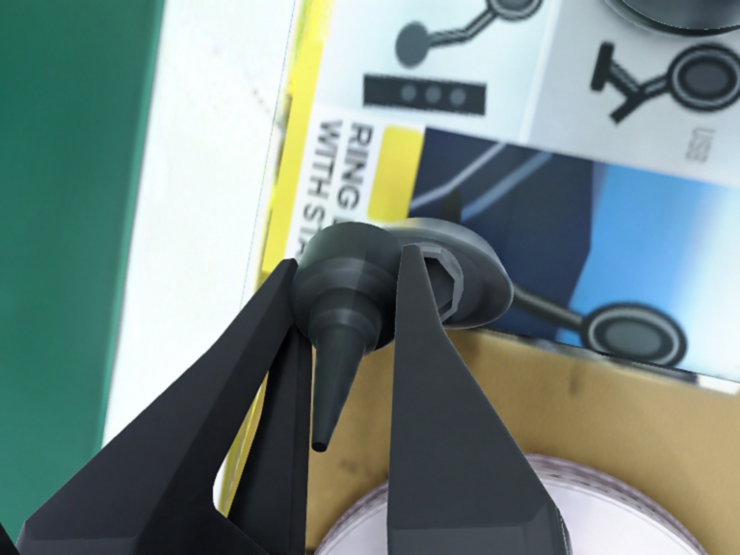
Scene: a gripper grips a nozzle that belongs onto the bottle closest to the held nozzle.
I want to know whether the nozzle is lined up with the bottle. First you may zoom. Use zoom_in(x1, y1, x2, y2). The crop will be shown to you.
zoom_in(160, 50, 590, 480)
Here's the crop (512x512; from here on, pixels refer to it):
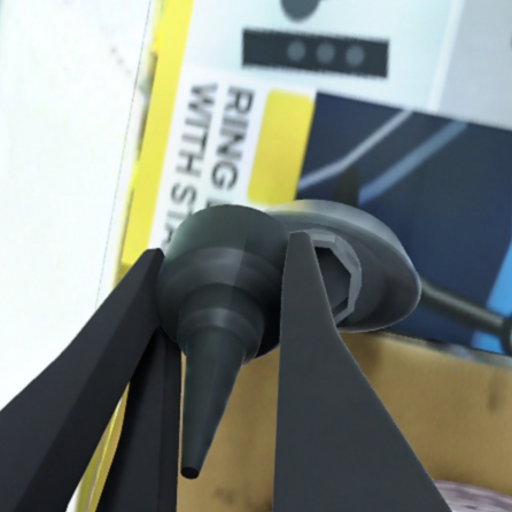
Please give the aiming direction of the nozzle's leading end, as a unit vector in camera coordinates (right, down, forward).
[0.10, -0.57, 0.82]
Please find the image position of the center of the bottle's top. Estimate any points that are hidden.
(308, 286)
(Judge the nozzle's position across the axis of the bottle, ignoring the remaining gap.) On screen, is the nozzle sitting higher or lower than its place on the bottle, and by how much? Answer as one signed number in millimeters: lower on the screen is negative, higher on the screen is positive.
+6.3 mm
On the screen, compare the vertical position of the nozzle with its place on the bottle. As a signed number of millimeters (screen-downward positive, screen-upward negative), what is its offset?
-6.3 mm
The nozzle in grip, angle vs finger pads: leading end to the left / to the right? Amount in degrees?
0.1 degrees right
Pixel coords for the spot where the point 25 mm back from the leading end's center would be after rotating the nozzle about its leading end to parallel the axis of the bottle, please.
(207, 280)
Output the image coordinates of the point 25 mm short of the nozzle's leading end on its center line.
(216, 345)
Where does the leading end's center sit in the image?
(234, 261)
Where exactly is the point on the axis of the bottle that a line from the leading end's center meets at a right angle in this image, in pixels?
(304, 295)
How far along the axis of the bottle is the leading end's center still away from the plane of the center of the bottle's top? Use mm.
Can't tell exactly when looking along the axis: probably 2 to 19 mm. A side view would help.
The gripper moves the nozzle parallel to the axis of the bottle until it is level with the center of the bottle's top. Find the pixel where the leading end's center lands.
(243, 255)
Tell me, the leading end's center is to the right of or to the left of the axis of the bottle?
left
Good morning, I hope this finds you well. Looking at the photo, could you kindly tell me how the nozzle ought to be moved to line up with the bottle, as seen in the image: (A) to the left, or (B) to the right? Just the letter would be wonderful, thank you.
B
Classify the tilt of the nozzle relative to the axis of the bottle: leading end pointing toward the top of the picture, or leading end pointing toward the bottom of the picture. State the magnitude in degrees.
27.2 degrees up
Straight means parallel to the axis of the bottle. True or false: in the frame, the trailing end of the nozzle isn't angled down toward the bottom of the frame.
False
